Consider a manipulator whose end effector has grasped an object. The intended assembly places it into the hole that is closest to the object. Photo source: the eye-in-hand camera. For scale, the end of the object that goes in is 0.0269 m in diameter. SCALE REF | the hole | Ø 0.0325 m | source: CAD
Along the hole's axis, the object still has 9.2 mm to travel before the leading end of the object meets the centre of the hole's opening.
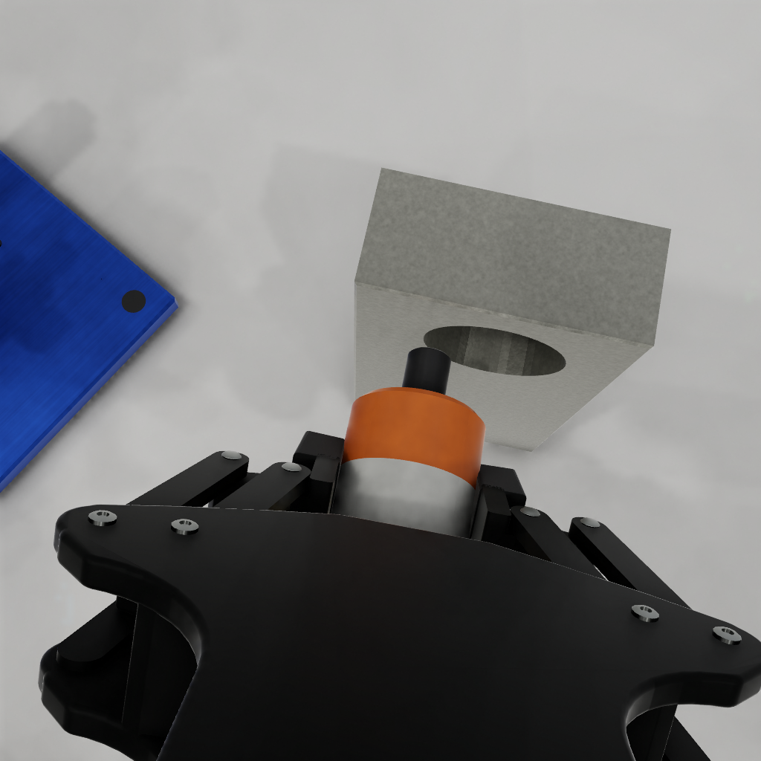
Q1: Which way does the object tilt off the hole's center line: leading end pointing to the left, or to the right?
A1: left

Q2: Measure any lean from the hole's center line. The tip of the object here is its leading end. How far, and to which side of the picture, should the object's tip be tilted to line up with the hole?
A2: 1.9° to the right

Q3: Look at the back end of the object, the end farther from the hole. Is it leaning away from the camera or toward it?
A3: Toward it

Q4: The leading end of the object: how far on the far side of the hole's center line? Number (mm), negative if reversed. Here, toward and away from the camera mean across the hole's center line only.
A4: -18.3

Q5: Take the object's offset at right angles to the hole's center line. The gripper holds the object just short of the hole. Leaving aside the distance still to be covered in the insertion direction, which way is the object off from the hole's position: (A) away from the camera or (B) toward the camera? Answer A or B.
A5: B

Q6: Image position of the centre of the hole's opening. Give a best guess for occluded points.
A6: (493, 352)

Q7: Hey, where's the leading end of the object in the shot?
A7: (429, 356)

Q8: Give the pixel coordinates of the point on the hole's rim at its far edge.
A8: (487, 371)

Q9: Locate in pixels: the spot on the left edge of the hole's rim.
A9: (423, 338)

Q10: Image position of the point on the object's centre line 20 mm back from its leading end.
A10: (413, 445)

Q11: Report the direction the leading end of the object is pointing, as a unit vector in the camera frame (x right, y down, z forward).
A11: [0.18, -0.89, 0.41]

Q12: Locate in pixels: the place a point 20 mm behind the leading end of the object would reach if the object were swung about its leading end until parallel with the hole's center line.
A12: (410, 449)

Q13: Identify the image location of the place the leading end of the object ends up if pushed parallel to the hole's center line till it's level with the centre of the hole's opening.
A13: (438, 314)
